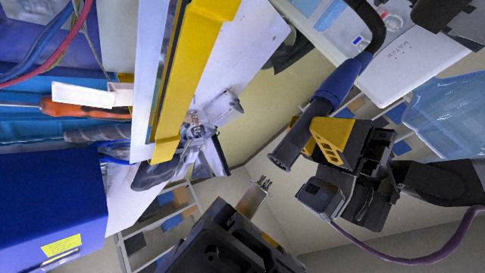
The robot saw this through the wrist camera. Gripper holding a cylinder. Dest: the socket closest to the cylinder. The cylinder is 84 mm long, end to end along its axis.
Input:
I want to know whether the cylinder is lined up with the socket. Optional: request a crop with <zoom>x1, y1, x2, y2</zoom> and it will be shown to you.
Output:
<zoom>220, 120, 320, 220</zoom>
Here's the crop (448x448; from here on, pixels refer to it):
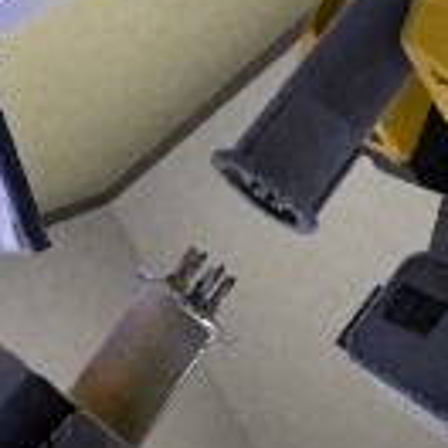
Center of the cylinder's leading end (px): (214,262)
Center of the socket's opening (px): (259,196)
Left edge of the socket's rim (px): (224,168)
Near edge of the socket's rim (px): (265,188)
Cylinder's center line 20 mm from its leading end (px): (166,329)
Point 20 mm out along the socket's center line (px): (209,262)
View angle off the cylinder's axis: 81 degrees
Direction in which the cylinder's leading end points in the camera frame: [0.62, -0.74, 0.27]
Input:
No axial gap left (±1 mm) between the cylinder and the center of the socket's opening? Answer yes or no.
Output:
No
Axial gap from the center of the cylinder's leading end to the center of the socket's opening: 18.2 mm
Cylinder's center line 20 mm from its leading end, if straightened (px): (164,327)
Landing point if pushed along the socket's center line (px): (257,206)
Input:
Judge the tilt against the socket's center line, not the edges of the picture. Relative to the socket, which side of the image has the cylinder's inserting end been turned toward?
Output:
Left
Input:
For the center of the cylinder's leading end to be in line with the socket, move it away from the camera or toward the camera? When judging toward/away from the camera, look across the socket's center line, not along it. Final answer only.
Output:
Toward
